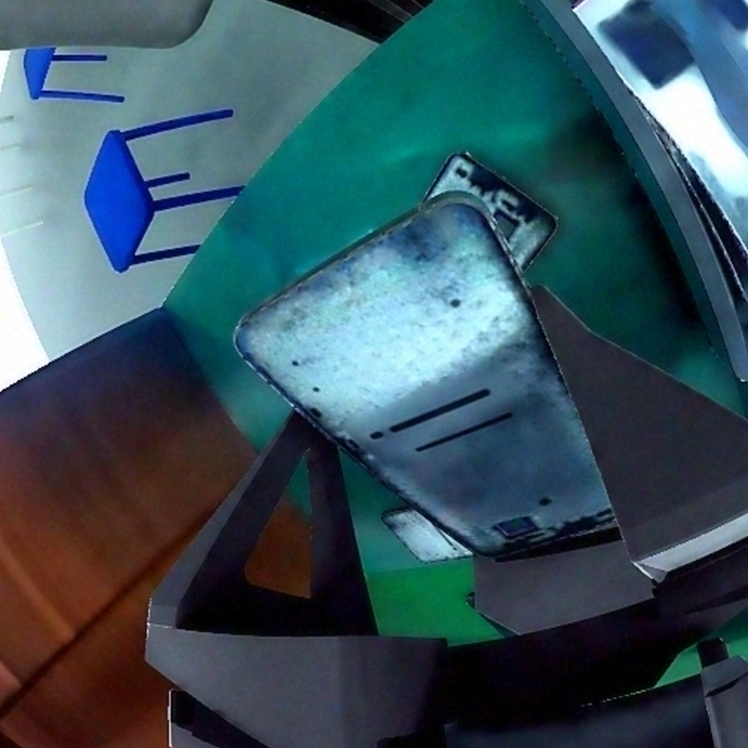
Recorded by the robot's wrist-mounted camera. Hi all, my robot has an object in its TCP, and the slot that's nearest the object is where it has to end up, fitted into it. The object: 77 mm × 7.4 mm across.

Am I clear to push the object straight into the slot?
Not yet. Swing the object's rear end 16° down in the image, pivoting on its leading end. Roll it 9° clockwise, as seen from its rear end. Shift the object 2.1 mm towards the camera. Then push it straight in.
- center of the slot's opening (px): (565, 539)
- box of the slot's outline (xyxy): [493, 508, 647, 563]
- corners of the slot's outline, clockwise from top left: (493, 541), (643, 508), (647, 533), (495, 563)
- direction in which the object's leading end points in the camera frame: [0.49, 0.69, 0.53]
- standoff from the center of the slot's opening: 8.3 mm
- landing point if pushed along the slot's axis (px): (562, 536)
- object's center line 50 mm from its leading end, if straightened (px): (505, 523)
